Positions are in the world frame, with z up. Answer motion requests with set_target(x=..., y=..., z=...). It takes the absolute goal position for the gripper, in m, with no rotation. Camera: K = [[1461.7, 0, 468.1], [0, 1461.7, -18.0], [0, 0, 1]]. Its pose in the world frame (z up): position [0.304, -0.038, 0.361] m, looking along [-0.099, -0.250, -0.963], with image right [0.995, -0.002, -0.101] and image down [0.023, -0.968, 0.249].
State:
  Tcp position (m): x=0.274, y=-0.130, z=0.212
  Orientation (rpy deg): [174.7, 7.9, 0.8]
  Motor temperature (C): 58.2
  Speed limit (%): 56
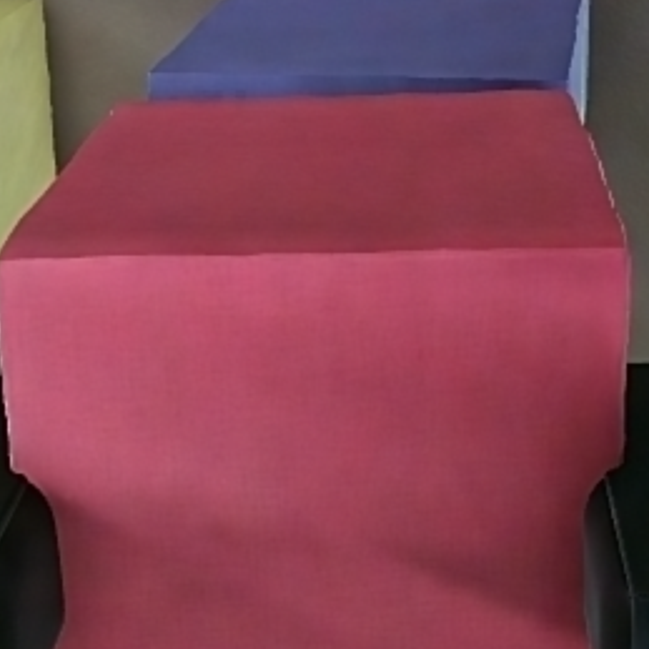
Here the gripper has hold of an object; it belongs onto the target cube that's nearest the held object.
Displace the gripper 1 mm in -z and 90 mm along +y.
set_target(x=0.274, y=-0.040, z=0.211)
